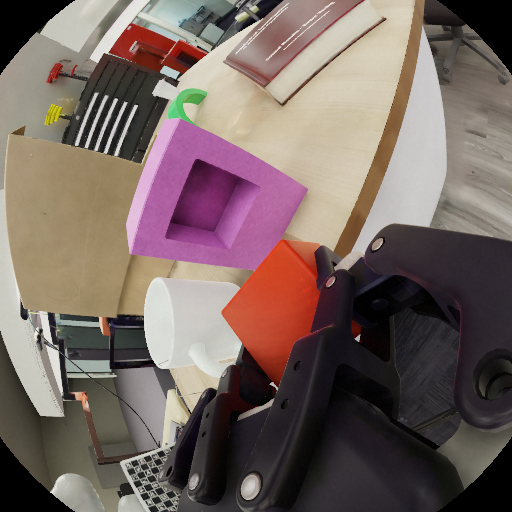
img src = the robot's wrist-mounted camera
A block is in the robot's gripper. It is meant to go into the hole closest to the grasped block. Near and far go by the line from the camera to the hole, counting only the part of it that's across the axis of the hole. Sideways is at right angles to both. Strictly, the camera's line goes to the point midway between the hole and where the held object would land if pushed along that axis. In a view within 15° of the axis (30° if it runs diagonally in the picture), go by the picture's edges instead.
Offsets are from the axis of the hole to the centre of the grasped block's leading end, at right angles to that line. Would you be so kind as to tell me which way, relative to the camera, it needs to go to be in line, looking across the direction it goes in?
Toward the camera
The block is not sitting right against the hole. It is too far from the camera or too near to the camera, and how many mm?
Too far from the camera, by 20.8 mm.
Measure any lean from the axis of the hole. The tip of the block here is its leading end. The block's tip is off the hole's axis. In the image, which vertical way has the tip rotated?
Up
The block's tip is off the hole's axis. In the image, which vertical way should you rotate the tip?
Down
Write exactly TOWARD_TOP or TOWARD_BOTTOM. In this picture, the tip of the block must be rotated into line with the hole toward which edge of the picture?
TOWARD_BOTTOM
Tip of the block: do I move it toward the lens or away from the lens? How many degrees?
Away from the lens, 18°
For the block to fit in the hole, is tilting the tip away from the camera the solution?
Yes
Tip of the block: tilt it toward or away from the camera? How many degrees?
Away, 18°
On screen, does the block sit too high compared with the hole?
No
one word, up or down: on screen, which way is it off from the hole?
down
